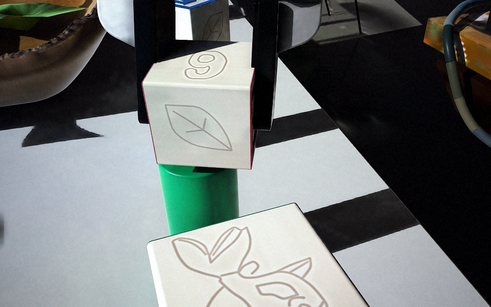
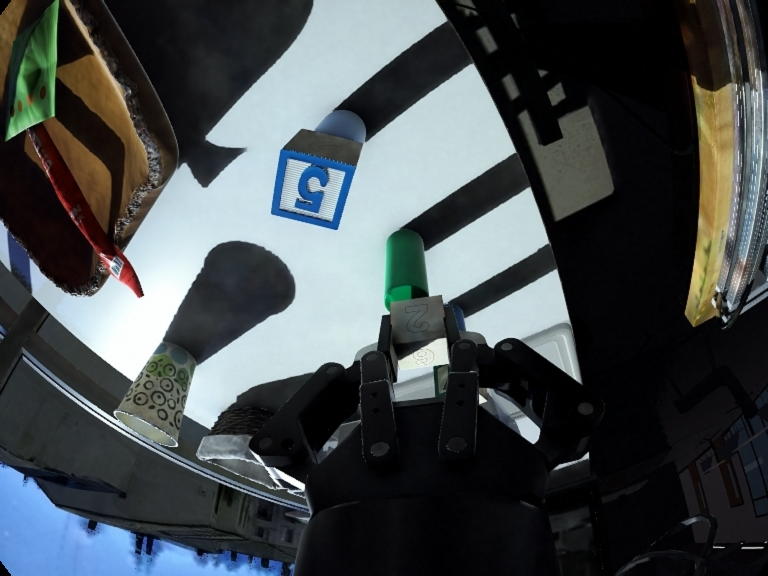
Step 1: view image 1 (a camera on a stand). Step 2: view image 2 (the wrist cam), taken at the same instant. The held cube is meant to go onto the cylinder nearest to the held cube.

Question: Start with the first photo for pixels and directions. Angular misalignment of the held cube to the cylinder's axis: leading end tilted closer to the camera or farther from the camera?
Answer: farther
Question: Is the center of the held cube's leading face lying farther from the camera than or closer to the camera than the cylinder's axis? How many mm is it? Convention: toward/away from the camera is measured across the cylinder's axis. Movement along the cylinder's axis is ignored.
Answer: 4.6 mm closer
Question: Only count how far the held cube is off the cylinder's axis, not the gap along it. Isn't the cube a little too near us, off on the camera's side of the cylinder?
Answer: Yes
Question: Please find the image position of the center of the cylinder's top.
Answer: [197, 151]
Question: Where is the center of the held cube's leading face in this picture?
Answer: [212, 140]
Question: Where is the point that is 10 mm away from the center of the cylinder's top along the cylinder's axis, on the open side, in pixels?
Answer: [194, 127]
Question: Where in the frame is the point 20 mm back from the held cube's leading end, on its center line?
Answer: [208, 89]
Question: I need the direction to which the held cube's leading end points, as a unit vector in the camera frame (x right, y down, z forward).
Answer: [0.01, 0.78, 0.63]
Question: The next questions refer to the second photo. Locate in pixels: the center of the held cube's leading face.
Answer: [418, 312]
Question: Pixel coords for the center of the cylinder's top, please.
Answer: [406, 302]
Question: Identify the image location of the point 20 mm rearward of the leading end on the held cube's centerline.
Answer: [421, 340]
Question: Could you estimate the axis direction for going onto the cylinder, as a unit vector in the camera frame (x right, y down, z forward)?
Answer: [0.03, -0.67, 0.74]
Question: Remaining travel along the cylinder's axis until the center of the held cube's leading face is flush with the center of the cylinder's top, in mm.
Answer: 7.2 mm
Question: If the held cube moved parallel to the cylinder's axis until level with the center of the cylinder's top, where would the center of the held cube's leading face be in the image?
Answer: [418, 304]
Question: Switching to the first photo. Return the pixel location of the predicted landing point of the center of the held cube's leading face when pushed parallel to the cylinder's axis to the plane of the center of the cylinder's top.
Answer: [213, 157]
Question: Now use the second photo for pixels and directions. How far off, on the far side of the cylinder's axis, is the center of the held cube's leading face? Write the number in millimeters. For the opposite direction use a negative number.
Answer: 2.3
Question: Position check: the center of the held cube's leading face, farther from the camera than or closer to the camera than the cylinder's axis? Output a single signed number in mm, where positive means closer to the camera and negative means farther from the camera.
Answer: -2.3
